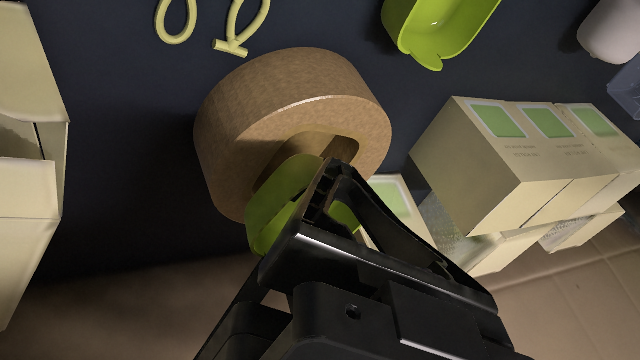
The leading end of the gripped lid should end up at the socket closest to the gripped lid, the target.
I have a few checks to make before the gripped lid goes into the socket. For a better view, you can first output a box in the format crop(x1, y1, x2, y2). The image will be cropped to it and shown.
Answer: crop(180, 30, 420, 270)
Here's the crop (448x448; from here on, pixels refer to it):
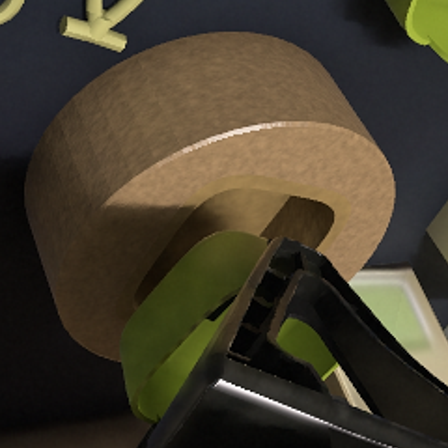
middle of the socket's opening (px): (235, 261)
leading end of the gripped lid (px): (220, 301)
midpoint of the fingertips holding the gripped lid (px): (241, 339)
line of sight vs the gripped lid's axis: 49°
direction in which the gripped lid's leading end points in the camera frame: [-0.33, -0.67, 0.66]
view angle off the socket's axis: 56°
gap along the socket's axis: 13.0 mm
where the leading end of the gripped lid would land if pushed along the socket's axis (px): (201, 260)
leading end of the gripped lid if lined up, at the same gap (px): (254, 301)
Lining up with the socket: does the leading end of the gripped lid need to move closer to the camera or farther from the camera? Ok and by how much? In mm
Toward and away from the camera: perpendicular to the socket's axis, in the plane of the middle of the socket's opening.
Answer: 6.8 mm farther
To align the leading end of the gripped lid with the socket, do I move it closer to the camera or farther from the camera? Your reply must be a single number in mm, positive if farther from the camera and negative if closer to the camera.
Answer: 6.8
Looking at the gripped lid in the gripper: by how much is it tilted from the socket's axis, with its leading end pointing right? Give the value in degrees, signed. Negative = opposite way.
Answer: 1
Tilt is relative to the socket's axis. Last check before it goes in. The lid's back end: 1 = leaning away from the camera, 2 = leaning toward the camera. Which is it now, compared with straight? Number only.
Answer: 2
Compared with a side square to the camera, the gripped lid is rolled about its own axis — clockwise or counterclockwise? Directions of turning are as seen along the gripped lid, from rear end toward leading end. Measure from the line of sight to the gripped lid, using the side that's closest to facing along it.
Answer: counterclockwise
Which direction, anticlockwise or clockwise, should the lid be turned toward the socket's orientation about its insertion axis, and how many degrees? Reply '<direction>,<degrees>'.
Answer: anticlockwise,10
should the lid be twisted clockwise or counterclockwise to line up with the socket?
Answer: counterclockwise
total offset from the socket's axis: 10.1 mm
